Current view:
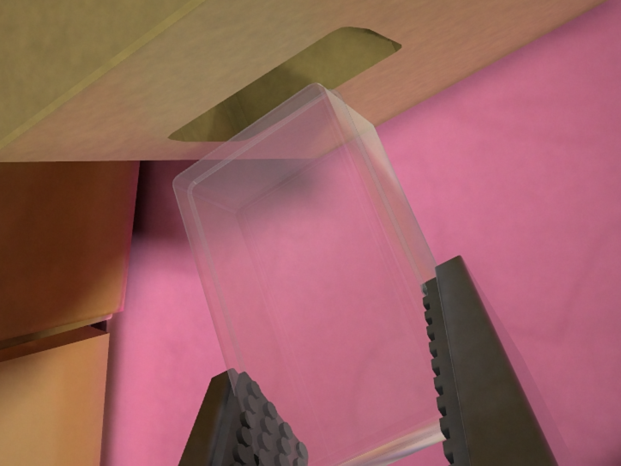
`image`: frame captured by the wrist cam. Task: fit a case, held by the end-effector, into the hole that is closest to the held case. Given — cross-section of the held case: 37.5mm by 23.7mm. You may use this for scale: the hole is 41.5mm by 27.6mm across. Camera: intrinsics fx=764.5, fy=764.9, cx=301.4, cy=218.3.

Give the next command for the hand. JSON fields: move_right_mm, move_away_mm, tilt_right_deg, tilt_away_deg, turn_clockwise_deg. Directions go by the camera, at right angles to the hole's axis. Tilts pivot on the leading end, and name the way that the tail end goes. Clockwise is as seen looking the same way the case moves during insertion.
{"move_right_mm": 6.8, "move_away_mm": -11.6, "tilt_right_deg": 2, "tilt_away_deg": 19, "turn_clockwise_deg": -5}

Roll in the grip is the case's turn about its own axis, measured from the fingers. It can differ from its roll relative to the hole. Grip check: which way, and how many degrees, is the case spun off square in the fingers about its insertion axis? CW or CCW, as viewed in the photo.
CCW 6°

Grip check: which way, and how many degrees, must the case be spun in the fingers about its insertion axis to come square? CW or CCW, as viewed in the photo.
CW 6°

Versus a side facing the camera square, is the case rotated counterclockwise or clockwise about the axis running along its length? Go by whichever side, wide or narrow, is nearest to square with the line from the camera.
counterclockwise

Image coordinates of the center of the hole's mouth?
[286, 91]

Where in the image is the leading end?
[271, 145]

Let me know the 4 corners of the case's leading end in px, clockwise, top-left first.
[165, 176], [317, 71], [373, 115], [233, 205]

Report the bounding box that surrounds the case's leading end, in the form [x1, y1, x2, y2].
[165, 71, 373, 205]

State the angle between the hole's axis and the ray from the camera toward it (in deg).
73 deg

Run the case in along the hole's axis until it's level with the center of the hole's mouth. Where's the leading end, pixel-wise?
[260, 121]
